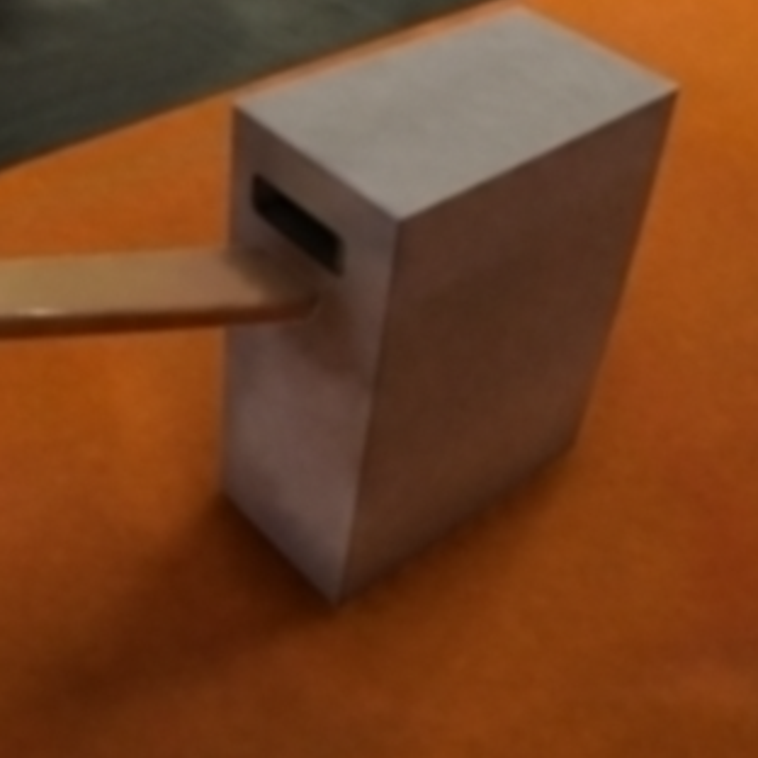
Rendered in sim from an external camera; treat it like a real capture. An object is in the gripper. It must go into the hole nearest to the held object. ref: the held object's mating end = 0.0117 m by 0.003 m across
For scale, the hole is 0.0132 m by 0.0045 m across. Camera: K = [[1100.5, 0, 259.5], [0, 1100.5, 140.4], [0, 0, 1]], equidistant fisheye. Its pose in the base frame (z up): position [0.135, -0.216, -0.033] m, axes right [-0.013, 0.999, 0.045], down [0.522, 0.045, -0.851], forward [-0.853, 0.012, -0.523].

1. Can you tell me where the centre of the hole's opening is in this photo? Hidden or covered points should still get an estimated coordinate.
(296, 224)
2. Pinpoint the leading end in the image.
(293, 280)
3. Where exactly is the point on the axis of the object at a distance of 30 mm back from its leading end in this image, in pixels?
(59, 297)
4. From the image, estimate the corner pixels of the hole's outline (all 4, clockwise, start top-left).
(259, 178), (338, 237), (335, 272), (257, 211)
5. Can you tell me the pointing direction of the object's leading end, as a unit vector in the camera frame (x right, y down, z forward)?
[0.71, 0.04, 0.70]
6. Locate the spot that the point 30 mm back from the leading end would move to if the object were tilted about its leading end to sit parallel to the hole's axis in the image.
(46, 391)
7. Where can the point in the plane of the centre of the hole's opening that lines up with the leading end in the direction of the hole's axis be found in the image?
(308, 274)
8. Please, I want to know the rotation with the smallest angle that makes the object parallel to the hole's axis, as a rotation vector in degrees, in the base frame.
[17, 13, -1]
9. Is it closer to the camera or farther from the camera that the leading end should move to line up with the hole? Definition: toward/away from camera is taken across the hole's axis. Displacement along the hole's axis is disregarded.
Closer
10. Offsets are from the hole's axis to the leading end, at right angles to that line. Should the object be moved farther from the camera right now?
No
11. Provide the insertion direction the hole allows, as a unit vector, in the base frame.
[-0.62, 0.78, 0.00]
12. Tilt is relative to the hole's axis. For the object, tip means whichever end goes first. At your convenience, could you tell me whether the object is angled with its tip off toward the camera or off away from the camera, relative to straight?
Away
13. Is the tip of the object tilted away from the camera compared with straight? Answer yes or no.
yes
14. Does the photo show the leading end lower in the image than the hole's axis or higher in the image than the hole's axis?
Lower
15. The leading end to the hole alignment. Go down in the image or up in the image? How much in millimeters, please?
Up, 5 mm
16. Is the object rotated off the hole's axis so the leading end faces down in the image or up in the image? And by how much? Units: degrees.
Down, 14 degrees
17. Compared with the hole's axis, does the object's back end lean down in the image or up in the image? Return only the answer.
Up
